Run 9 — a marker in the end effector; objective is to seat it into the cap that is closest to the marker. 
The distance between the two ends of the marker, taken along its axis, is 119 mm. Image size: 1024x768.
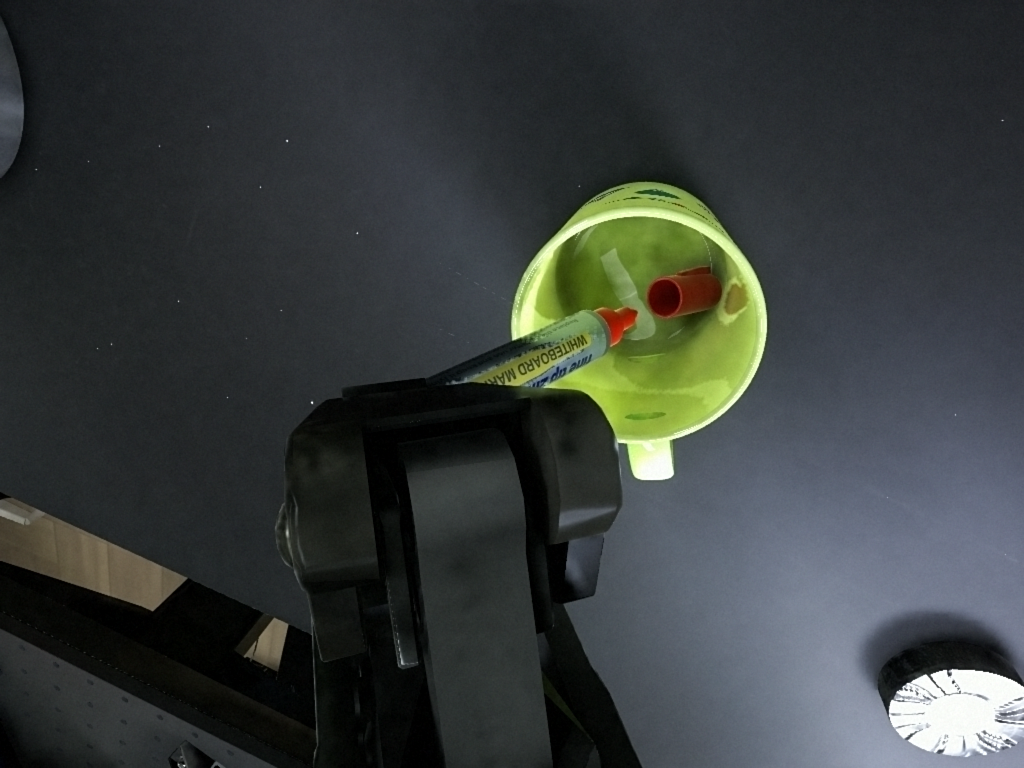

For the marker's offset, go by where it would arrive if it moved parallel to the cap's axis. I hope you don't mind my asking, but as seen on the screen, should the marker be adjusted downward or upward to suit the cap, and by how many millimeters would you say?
Upward, 3.9 mm
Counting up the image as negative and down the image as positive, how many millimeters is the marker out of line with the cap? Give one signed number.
+3.9 mm
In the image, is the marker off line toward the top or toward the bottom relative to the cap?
Toward the bottom
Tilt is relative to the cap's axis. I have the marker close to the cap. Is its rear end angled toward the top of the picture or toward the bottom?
Bottom
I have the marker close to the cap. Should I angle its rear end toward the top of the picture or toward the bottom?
Top
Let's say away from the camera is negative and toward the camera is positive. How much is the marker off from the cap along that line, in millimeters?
+7.5 mm
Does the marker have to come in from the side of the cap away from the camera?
No
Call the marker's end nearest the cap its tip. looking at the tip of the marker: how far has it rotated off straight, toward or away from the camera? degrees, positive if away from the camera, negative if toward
-2°
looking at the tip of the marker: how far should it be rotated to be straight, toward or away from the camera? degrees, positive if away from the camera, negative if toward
+2°
